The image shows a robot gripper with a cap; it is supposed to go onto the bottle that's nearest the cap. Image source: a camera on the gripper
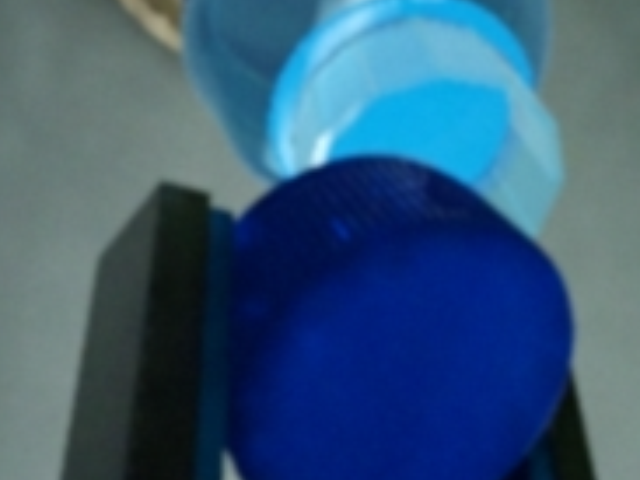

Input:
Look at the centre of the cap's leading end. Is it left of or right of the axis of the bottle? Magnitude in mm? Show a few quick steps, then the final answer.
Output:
Leading end at (348, 297), bottle at (435, 189)
Gap along the axis ≈ 9.8 mm
Pushed straight on, it lands at (337, 251)
Its miss has a component of 112.3 px left
Scale that way ≈ 7.35 px/mm
Offset = 112.3 / 7.35 = 15.3 mm
=> left, 15.3 mm
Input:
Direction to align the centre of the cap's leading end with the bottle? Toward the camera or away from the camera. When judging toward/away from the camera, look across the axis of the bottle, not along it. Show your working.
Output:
Leading end at (348, 297), bottle at (435, 189)
Gap along the axis ≈ 9.8 mm
Pushed straight on, it lands at (337, 251)
Its miss has a component of 27.4 px away from the camera
Scale that way ≈ 5.91 px/mm
Offset = 27.4 / 5.91 = 4.6 mm
=> toward
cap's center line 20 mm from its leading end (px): (420, 397)
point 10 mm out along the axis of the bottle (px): (454, 233)
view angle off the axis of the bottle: 36°
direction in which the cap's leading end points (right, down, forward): [-0.37, -0.37, 0.85]
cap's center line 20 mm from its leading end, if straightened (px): (376, 421)
